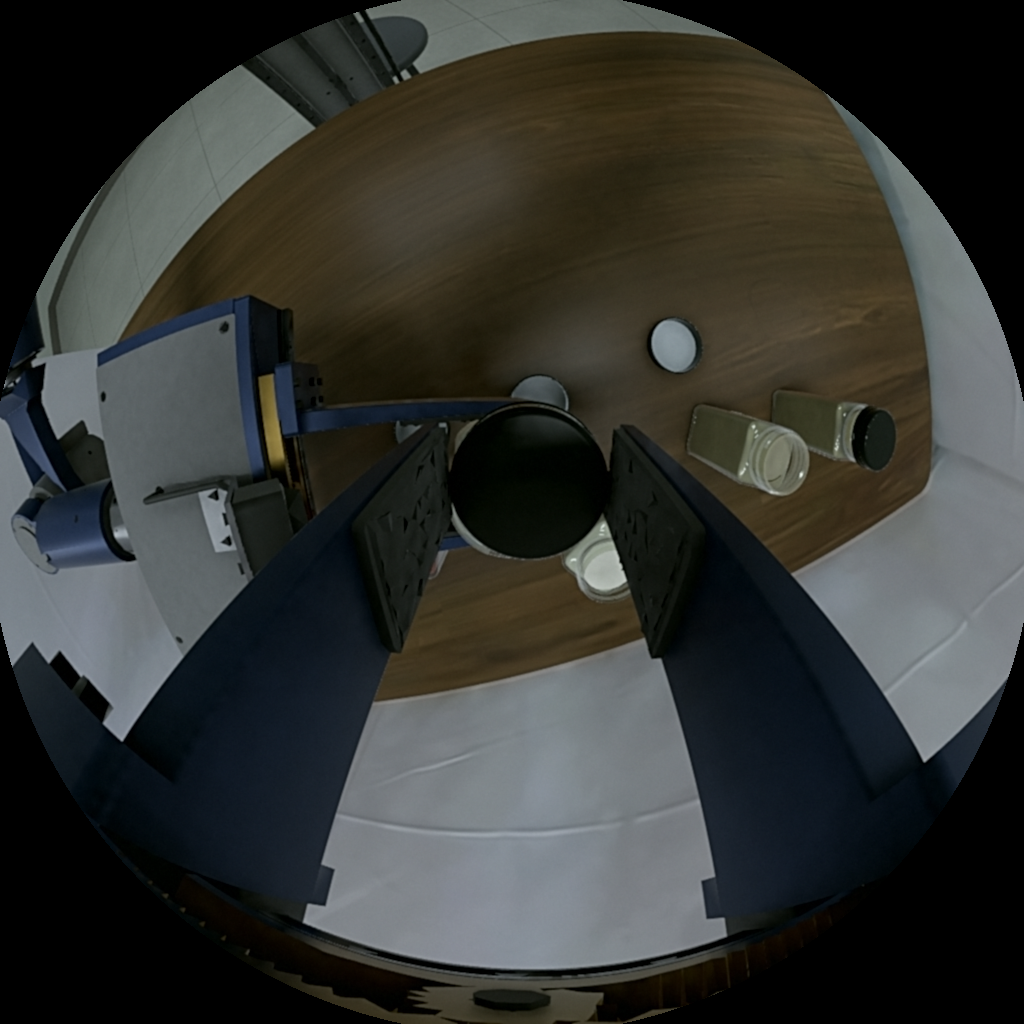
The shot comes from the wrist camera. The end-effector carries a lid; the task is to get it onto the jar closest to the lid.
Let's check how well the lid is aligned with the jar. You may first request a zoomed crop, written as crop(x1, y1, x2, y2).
crop(390, 300, 680, 590)
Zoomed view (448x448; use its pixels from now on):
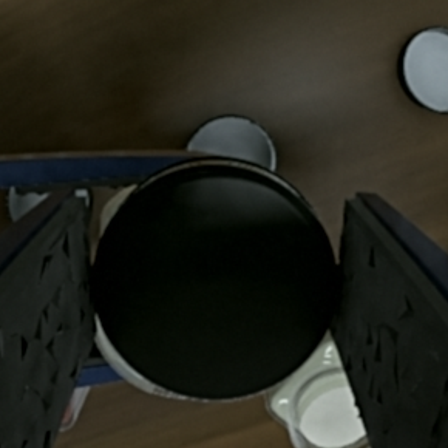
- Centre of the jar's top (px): (182, 317)
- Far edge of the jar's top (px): (173, 400)
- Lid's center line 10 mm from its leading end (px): (214, 287)
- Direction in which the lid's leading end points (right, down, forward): [0.06, -0.35, 0.94]
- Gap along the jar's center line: 2.9 mm
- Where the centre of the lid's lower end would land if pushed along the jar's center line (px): (215, 267)
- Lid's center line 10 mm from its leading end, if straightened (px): (215, 288)
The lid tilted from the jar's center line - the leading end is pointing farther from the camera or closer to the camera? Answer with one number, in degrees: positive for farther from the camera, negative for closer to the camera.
0.9
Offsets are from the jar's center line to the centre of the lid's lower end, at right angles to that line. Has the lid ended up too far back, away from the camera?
No
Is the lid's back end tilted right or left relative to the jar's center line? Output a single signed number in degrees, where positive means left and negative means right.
0.5
